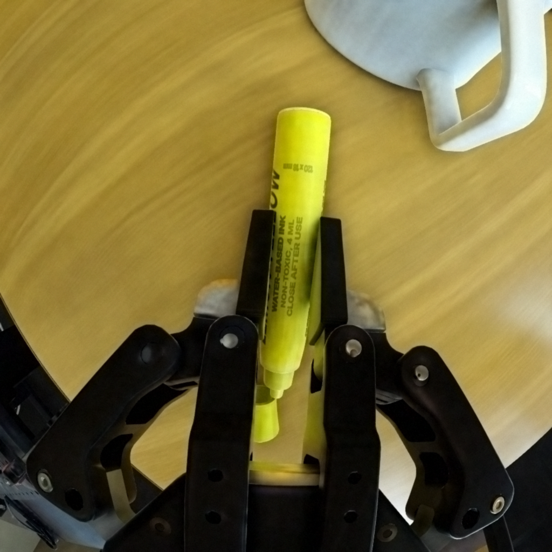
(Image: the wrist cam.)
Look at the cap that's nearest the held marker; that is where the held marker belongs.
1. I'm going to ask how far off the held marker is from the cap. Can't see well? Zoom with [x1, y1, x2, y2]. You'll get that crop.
[230, 330, 340, 440]
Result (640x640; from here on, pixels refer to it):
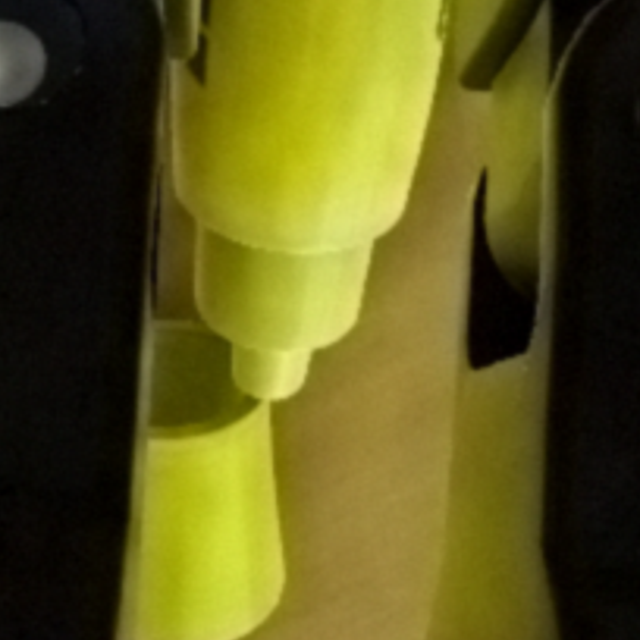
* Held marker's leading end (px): (265, 398)
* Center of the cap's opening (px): (166, 375)
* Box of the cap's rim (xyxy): [83, 328, 250, 426]
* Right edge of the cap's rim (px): (251, 375)
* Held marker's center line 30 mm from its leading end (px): (305, 51)
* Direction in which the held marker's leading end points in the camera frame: [-0.09, 0.96, 0.26]
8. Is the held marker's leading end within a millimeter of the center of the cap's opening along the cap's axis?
Yes
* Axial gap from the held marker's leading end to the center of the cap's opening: 1 mm
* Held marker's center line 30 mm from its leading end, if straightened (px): (271, 41)
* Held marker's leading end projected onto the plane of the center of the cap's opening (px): (265, 403)
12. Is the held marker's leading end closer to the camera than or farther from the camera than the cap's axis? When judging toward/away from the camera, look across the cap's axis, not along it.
Closer
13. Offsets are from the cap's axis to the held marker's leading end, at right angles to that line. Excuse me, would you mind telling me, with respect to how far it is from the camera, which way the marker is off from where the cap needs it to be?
Too near the camera
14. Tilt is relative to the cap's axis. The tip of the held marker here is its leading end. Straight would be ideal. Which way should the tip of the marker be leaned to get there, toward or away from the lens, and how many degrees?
Toward the lens, 2°
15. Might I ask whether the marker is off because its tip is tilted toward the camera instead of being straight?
No
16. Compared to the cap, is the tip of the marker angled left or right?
Left.
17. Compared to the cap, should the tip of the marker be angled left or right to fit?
Right.
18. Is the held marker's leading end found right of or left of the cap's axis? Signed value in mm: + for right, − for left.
7
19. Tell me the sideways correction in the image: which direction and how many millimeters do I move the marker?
Left, 7 mm
